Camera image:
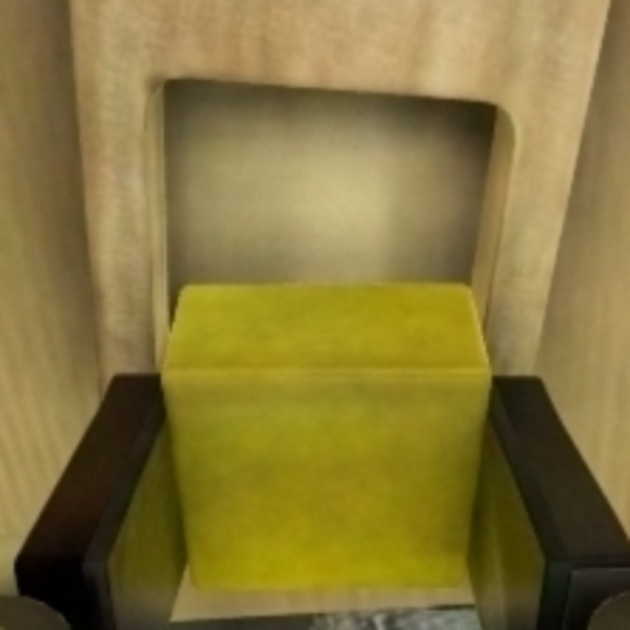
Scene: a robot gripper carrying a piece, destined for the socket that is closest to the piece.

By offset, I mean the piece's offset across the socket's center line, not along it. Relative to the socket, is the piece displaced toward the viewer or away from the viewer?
Away from the viewer

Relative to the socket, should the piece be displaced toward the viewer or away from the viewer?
Toward the viewer

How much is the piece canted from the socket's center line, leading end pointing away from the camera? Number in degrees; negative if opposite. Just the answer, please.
-6

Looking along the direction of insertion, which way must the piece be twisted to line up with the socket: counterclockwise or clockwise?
clockwise

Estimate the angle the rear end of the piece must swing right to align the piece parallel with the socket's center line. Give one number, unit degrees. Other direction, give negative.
0

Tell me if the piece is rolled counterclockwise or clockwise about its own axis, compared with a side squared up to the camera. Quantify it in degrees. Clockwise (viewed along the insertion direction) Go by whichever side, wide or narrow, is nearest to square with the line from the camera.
0°
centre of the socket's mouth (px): (324,263)
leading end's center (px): (326,394)
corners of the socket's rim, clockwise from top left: (144,72), (526,104), (469,415), (155,395)
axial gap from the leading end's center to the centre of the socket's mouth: 6.2 mm
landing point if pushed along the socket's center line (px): (326,368)
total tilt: 6°
